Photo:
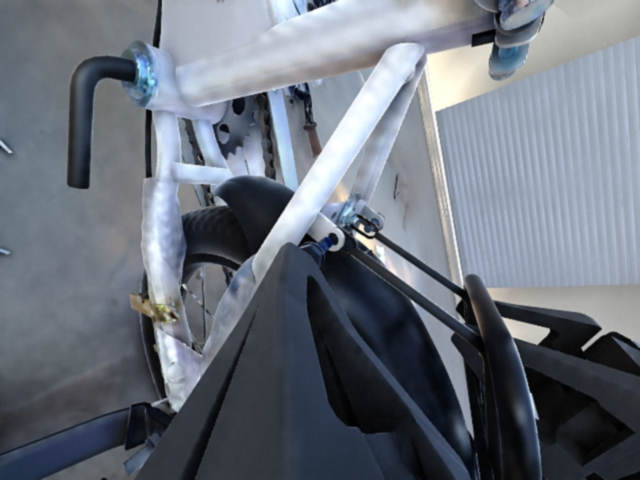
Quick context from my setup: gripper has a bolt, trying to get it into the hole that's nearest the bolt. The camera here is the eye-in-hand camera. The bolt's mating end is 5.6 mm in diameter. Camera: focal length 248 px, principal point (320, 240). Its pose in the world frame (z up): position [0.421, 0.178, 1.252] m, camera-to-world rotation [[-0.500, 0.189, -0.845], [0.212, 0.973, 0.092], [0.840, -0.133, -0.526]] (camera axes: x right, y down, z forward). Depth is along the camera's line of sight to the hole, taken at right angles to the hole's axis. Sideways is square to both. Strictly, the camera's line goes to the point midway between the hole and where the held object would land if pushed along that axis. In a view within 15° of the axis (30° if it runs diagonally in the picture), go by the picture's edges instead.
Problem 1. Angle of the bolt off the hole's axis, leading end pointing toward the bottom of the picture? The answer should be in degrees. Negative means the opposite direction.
-7.9

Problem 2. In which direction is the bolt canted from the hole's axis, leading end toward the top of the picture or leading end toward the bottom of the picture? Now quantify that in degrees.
7.9° up

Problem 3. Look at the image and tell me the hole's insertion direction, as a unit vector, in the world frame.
[-1.00, 0.00, -0.02]

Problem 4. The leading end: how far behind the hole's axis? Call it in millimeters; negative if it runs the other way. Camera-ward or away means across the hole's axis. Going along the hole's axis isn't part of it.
-0.3

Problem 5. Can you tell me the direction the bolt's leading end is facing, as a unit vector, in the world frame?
[-0.99, -0.13, -0.08]

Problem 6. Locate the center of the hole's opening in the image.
(332, 239)

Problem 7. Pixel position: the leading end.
(327, 242)

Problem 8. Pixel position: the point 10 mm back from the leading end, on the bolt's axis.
(318, 249)

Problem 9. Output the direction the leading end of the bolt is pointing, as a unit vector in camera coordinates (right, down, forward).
[0.40, -0.30, 0.87]

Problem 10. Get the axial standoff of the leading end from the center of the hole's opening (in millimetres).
6.3

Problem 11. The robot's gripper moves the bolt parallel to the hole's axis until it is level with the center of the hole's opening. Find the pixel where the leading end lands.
(332, 240)

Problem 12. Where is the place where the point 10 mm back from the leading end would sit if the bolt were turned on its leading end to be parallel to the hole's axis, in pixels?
(316, 246)
